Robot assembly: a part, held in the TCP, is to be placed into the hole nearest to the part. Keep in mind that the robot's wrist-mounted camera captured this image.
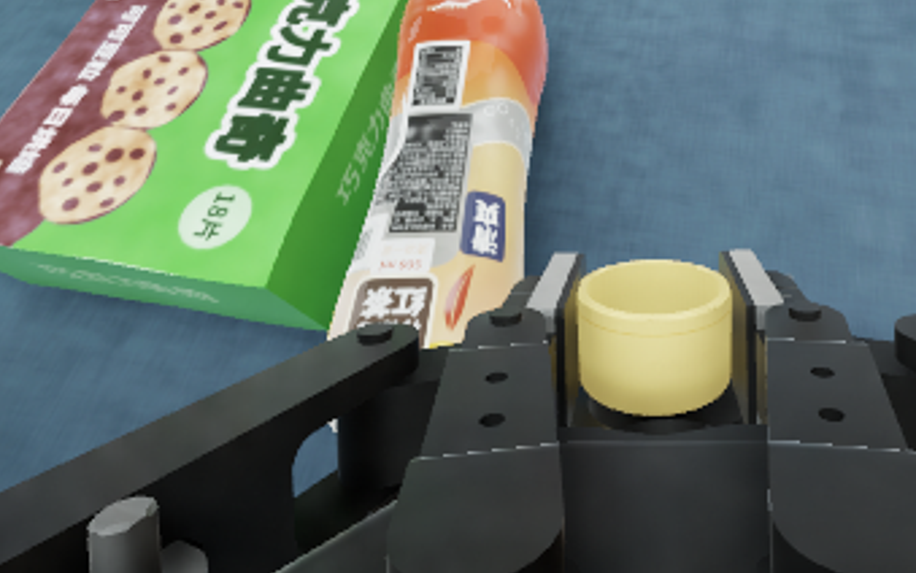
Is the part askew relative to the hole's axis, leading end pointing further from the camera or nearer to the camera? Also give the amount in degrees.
further, 6°
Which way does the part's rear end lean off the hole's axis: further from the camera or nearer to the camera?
nearer
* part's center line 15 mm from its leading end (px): (653, 303)
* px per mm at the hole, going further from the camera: 2.2
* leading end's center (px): (654, 375)
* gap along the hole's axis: 4.1 mm
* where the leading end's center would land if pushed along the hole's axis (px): (655, 396)
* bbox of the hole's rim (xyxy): [588, 368, 746, 439]
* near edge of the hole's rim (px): (668, 439)
